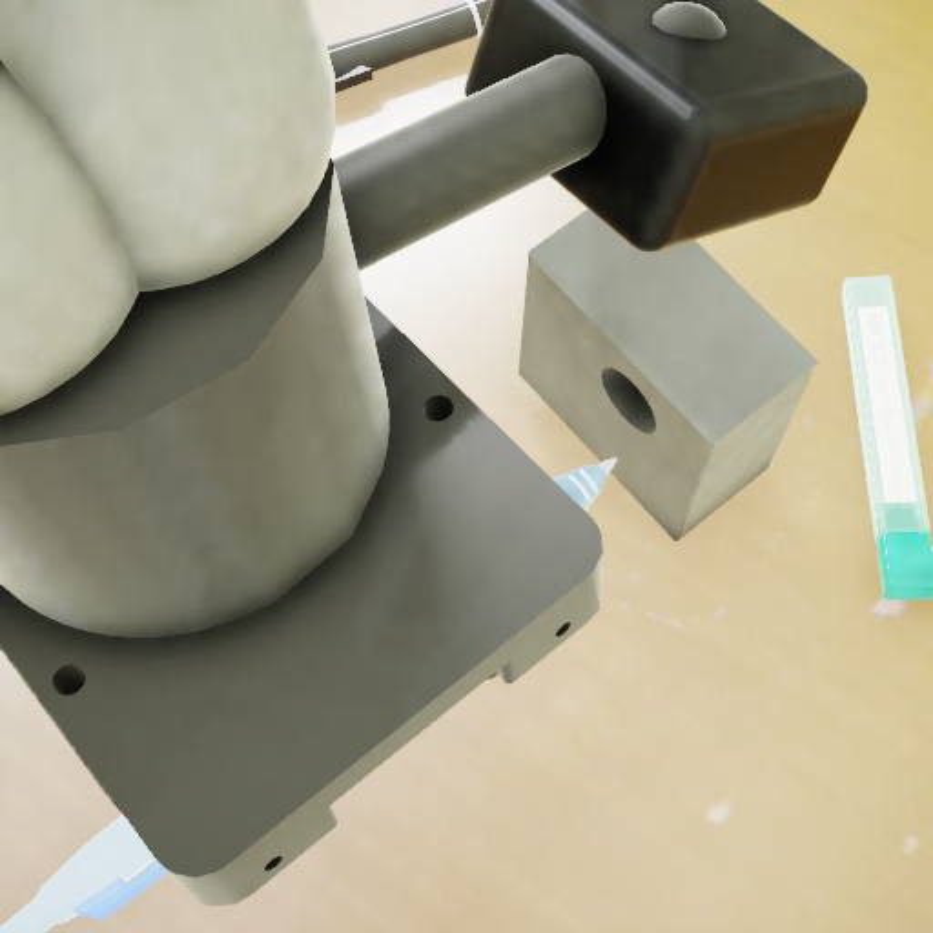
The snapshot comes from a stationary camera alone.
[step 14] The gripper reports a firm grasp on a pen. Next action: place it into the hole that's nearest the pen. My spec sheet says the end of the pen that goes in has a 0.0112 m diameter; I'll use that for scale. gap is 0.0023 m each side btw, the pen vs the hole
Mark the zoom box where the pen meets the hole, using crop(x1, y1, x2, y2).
crop(530, 330, 750, 550)
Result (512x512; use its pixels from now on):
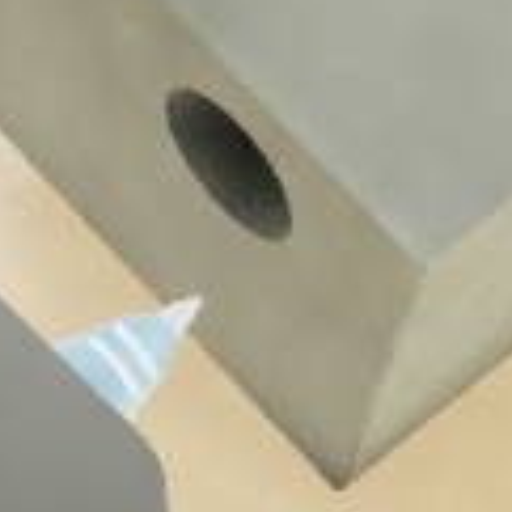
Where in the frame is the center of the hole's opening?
(228, 164)
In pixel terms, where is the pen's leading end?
(198, 300)
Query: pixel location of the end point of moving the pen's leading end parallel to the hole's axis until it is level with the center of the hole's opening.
(273, 242)
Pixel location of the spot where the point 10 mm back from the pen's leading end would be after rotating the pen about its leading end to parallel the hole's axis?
(109, 369)
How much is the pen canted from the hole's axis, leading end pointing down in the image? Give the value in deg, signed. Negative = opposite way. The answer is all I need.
-1
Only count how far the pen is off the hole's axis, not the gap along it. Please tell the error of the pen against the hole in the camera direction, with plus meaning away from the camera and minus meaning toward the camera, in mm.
+2.8 mm
